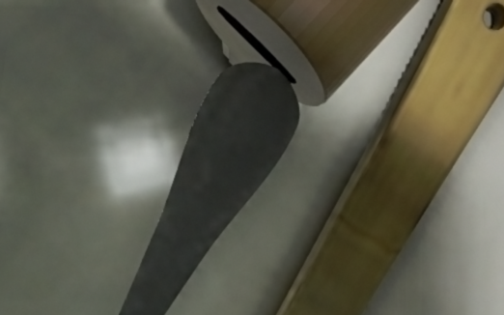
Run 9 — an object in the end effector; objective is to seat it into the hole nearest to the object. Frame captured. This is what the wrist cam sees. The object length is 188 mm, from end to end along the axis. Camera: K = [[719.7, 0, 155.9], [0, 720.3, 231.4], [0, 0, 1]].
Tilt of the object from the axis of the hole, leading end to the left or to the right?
left

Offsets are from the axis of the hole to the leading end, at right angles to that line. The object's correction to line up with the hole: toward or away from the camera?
Away

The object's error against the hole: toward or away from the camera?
Toward

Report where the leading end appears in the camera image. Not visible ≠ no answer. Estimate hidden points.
[275, 69]

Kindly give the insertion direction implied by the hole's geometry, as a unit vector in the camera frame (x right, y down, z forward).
[0.68, -0.73, 0.00]

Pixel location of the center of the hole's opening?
[257, 45]

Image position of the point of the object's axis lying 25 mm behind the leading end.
[226, 158]

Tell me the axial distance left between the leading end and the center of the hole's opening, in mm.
5.1

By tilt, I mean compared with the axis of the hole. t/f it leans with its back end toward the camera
true

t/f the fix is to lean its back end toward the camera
false

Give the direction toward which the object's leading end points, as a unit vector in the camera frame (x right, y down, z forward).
[0.48, -0.85, 0.24]

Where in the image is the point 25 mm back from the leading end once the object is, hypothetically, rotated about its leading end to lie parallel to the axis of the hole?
[202, 148]

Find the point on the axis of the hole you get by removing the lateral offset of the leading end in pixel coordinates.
[243, 59]

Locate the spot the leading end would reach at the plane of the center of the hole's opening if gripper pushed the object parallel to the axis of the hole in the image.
[290, 54]
